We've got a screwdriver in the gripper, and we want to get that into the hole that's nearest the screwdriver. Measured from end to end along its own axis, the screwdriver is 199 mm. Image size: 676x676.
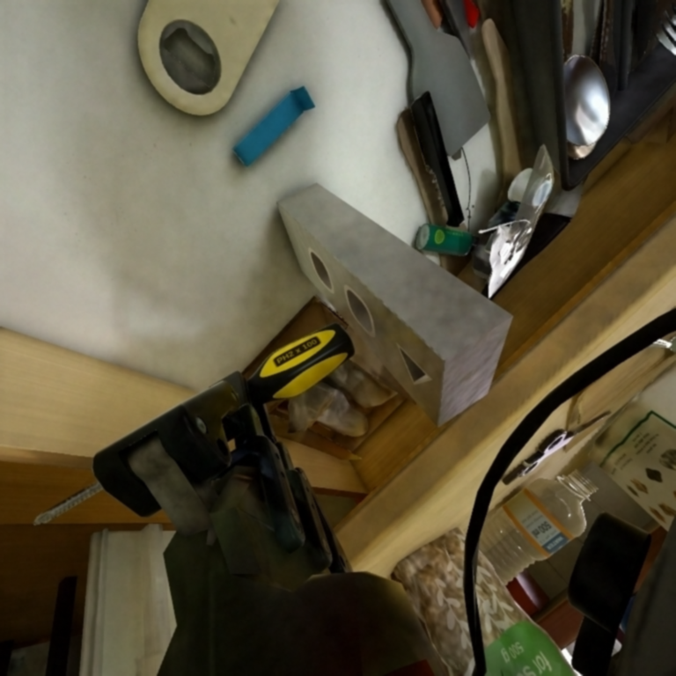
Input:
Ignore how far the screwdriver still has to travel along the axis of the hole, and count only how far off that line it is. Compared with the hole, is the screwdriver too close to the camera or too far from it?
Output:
Too far

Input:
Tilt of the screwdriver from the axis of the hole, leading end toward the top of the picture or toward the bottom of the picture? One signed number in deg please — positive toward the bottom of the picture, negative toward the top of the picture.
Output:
0

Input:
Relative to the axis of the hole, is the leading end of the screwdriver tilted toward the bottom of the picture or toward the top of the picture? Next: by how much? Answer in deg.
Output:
0°
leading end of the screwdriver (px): (348,336)
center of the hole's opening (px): (359,311)
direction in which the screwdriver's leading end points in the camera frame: [0.85, -0.50, 0.16]
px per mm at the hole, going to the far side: 0.4
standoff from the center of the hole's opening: 12.4 mm
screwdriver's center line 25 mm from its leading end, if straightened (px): (314,356)
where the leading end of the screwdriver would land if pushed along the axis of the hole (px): (364,327)
